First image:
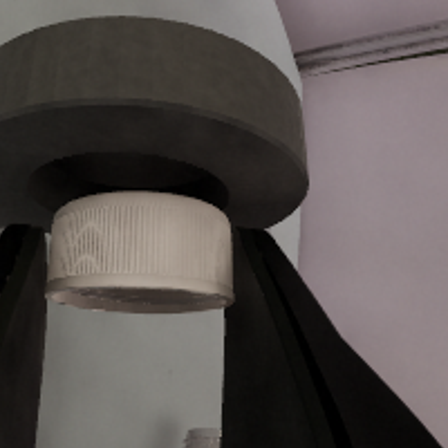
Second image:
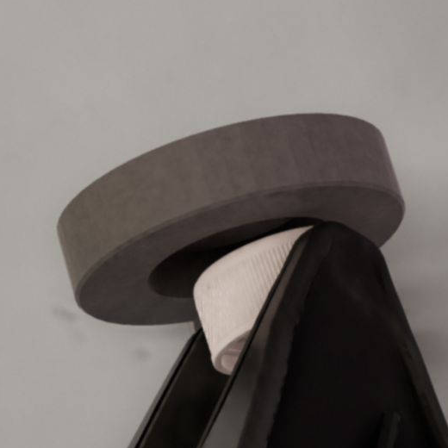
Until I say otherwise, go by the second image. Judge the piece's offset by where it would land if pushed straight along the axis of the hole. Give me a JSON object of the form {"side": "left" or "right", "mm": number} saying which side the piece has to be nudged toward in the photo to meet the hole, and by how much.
{"side": "left", "mm": 5.1}
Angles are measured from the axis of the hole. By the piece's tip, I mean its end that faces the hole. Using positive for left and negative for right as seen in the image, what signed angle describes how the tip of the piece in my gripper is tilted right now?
2.4°
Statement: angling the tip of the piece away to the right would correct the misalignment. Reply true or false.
true
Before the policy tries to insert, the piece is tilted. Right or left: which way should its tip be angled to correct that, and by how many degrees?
Right, 2.4 degrees
